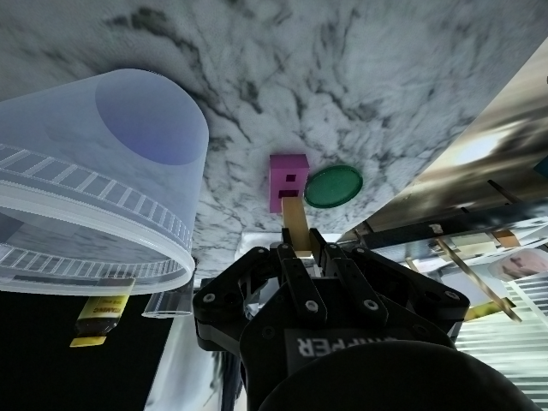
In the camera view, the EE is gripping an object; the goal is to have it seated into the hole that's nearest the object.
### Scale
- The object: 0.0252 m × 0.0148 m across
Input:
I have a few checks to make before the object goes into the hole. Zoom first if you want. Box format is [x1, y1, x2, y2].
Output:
[240, 160, 360, 280]
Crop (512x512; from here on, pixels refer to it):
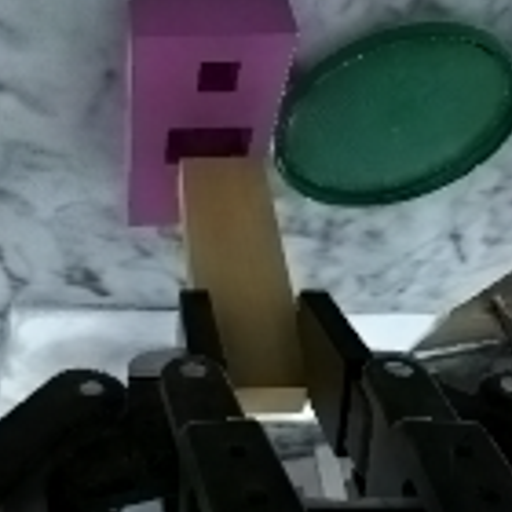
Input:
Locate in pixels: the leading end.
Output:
(219, 172)
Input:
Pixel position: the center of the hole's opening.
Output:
(208, 145)
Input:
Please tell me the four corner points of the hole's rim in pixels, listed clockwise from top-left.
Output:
(167, 129), (253, 126), (246, 160), (164, 163)
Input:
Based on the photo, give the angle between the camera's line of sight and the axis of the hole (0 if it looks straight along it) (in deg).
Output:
49°
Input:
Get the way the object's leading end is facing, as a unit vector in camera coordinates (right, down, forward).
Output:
[-0.04, -0.75, 0.66]
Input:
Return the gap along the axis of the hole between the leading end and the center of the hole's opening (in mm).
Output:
8.2 mm
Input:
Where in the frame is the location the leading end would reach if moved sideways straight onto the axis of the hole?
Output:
(211, 165)
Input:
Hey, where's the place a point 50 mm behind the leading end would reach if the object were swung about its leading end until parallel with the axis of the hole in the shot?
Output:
(245, 318)
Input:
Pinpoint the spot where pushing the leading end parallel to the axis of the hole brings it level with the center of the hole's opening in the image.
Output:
(215, 153)
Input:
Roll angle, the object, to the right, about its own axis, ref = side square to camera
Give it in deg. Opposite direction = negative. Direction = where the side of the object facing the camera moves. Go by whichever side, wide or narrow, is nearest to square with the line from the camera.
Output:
11
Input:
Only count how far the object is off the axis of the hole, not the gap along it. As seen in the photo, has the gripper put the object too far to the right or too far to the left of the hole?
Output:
It has put it too far to the right.
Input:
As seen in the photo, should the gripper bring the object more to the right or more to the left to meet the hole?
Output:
It should bring it more to the left.
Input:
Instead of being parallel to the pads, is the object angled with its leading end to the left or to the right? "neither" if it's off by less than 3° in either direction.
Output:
neither
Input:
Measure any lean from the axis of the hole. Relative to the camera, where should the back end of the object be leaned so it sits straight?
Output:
Away from the camera
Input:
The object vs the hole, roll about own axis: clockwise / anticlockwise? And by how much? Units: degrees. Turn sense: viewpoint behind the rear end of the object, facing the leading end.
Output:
anticlockwise, 1°
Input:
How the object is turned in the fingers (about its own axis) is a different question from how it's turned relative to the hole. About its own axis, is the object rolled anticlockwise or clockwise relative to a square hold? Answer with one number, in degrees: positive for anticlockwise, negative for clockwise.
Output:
1
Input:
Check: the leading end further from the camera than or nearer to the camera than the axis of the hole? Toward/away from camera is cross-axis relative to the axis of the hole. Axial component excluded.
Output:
further
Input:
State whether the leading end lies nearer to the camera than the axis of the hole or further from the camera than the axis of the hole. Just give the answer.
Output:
further
